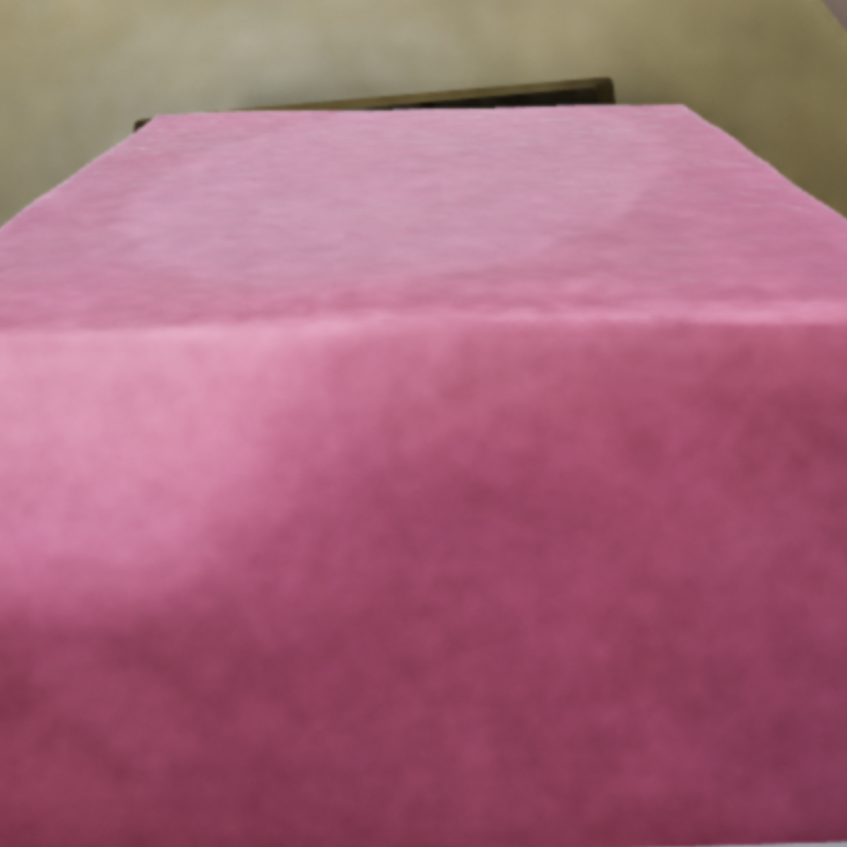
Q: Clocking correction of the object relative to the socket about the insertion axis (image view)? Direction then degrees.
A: CCW 4 deg
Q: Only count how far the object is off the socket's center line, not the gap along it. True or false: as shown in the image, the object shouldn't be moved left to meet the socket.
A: False
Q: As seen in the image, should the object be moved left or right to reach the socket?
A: Left
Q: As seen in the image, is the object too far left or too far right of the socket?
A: Too far right
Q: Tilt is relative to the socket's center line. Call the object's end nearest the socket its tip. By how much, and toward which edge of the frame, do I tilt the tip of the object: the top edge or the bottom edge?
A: 15° toward the bottom edge
